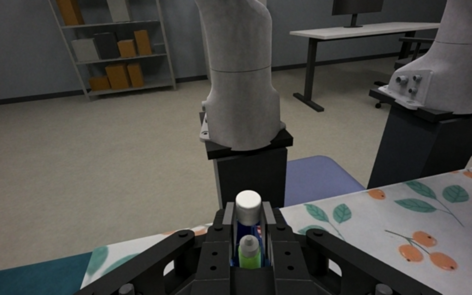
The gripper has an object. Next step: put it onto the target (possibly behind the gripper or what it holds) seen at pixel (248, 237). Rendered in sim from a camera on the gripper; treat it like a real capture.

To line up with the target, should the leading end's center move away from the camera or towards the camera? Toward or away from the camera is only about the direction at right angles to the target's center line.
Towards
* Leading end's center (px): [248, 216]
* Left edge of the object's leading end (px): [236, 216]
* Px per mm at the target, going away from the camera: 1.1
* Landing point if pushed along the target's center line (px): [249, 233]
